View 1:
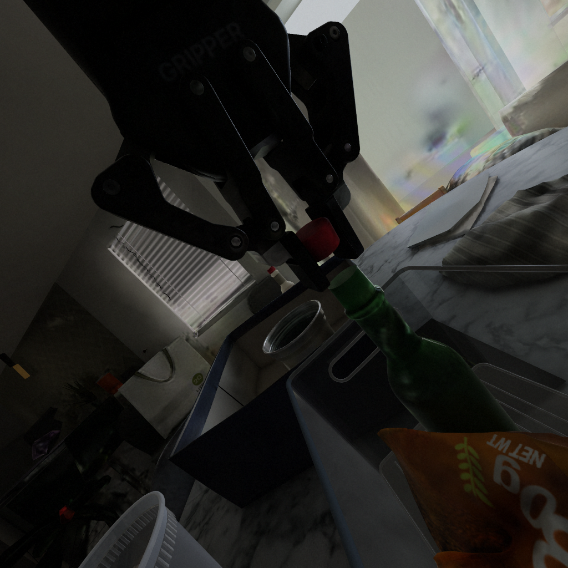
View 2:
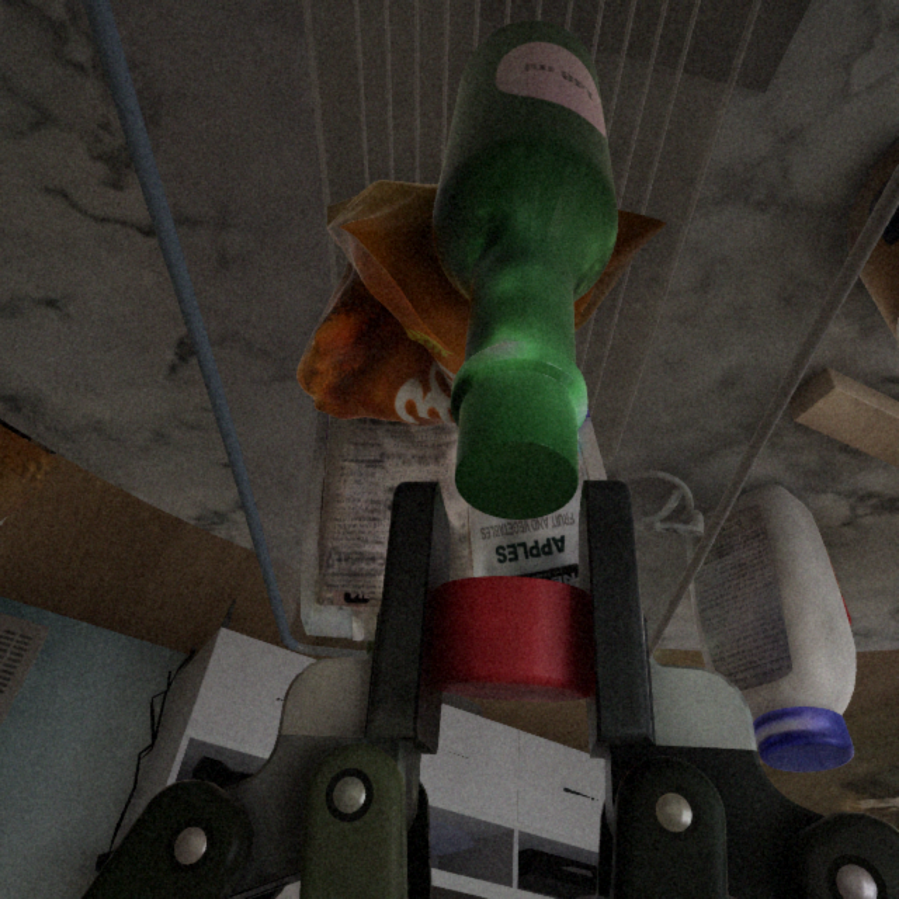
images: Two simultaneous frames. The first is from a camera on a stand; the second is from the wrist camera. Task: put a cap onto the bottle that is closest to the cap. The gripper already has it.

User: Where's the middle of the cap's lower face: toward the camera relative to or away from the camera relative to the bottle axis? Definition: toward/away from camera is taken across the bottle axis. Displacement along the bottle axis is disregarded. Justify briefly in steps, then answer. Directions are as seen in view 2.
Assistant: View 2: leading end at (511, 596), bottle at (515, 483)
View 1: leading end at (320, 250), bottle at (342, 277)
Let g be the gap along the axis, d the offset away from view 2's camera, and s the offset to the right in view 2
s ≈ -0.1 mm
In view 2 it looks 17.4 mm out along the axis: 0.77 g + 0.64 d = 17.4
In view 1 it looks 19.3 mm out along the axis: 0.96 g - 0.27 d + 0.1 s = 19.3
Solving: g = 20.7 mm, d = 2.2 mm
=> away
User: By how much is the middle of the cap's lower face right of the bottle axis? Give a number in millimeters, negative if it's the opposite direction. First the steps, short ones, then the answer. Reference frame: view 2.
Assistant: Leading end at (511, 596), bottle at (515, 483)
Gap along the axis ≈ 20.8 mm
Pushed straight on, it lands at (514, 491)
Its miss has a component of 0.7 px left
Scale that way ≈ 5.82 px/mm
Offset = 0.7 / 5.82 = 0.1 mm
=> -0.1
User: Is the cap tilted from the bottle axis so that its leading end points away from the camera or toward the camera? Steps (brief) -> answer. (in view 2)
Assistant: If it were straight, the cap would be seen about 59° from end-on
It's seen about 76° from end-on
Its rear end leans 76 - 59 = 17° away from the camera, so its leading end points toward the camera
=> toward
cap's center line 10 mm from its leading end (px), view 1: (311, 236)
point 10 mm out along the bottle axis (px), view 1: (331, 264)
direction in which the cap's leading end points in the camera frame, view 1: [0.57, 0.70, 0.43]
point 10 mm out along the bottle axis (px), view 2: (514, 530)
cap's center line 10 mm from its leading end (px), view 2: (509, 664)
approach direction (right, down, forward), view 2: [0.09, -0.73, 0.67]
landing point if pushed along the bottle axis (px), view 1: (343, 277)
